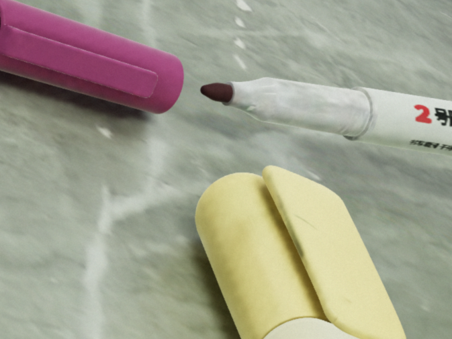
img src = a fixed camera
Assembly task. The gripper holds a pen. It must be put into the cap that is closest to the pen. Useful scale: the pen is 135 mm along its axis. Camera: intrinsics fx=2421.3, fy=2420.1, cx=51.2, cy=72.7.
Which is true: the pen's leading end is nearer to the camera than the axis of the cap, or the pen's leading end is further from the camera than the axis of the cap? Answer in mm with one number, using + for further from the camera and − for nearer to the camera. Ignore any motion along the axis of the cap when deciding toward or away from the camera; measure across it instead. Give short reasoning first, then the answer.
Leading end at (201, 89), cap at (163, 84)
Gap along the axis ≈ 6.3 mm
Pushed straight in, it lands at (174, 80)
Its miss has a component of 9.3 px nearer to the camera
Scale that way ≈ 3.6 px/mm
Offset = 9.3 / 3.6 = 2.6 mm
So: -2.6
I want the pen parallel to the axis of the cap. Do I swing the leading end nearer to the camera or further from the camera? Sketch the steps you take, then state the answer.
Leading end at (201, 89)
50 mm back along its center line: (415, 123)
If it were straight, that would be at (401, 151)
The difference has a component of 6.6 px nearer to the camera
At about 3.79 px/mm, that's 6.6 / 3.79 = 1.7 mm
Its tail end leans asin(1.7 / 50) = 2° that way, so its leading end points further from the camera
So: Nearer
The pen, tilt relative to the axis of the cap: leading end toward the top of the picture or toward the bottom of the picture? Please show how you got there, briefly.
Leading end at (201, 89)
50 mm back along its center line: (415, 123)
If it were straight, that would be at (401, 151)
The difference has a component of 31.2 px toward the top of the picture
At about 5.39 px/mm, that's 31.2 / 5.39 = 5.8 mm
Its tail end leans asin(5.8 / 50) = 7° that way, so its leading end points toward the bottom of the picture
So: Down
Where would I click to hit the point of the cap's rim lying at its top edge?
(171, 58)
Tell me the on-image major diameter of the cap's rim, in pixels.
54 px
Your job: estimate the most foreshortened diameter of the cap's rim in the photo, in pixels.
33 px
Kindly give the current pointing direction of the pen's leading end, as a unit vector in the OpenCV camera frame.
[-0.83, -0.13, -0.55]
